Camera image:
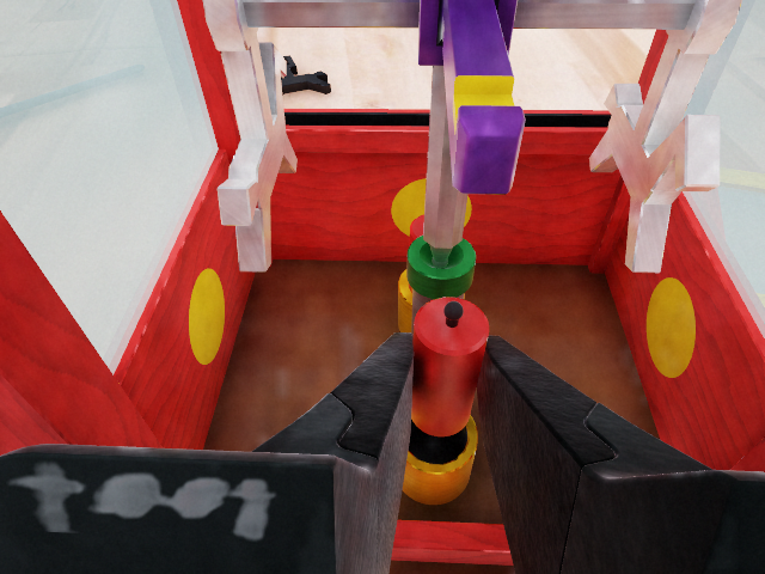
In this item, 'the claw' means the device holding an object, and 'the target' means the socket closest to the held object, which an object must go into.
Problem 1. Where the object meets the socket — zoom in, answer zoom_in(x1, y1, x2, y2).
zoom_in(320, 270, 550, 500)
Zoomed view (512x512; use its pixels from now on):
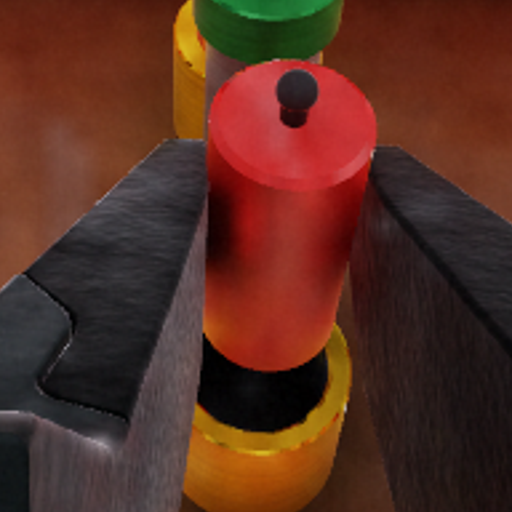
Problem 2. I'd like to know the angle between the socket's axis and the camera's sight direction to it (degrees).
28
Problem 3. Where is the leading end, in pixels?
(265, 311)
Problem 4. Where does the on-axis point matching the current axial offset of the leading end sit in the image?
(259, 333)
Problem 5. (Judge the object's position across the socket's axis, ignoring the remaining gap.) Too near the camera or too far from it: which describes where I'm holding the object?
Too far from it.
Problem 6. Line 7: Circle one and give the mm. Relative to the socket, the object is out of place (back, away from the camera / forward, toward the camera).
Back, away from the camera, 2.6 mm
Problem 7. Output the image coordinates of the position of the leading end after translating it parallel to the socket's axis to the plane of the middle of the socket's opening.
(262, 340)
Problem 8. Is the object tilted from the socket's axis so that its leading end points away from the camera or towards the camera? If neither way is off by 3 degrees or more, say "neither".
neither
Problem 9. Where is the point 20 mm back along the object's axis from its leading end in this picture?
(281, 200)
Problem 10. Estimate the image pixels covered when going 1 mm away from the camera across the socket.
8.6
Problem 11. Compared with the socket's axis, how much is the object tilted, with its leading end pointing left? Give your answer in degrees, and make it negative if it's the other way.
1
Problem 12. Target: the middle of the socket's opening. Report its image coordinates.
(256, 361)
